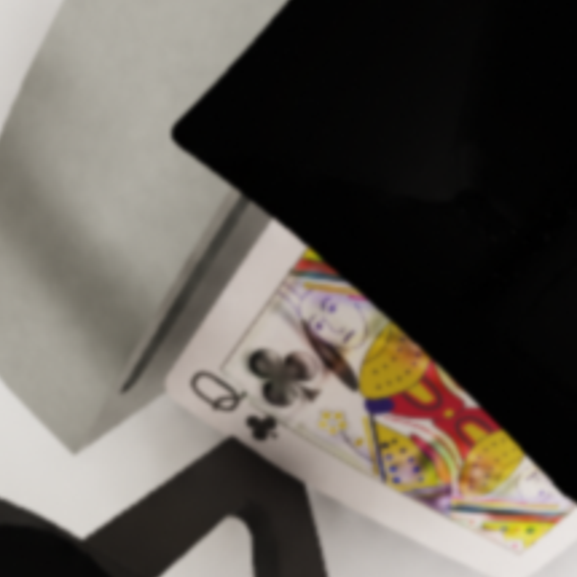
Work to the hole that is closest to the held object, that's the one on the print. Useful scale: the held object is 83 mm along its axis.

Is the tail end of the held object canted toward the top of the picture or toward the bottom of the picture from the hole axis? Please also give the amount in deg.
4.9° up
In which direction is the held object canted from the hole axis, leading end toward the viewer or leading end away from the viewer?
Toward
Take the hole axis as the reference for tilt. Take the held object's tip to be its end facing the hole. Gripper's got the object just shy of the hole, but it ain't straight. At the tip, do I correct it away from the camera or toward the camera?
Away
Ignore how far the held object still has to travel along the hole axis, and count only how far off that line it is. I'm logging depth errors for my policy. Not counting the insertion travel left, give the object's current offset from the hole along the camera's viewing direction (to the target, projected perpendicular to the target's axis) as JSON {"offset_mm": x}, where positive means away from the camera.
{"offset_mm": 5}
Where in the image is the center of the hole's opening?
(212, 250)
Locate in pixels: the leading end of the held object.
(236, 272)
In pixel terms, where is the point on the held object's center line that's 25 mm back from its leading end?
(368, 360)
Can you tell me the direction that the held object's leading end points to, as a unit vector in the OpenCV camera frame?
[-0.82, -0.57, -0.10]
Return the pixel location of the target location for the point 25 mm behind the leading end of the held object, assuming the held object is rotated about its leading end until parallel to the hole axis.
(364, 374)
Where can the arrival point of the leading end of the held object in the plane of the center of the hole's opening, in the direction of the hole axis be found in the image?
(219, 258)
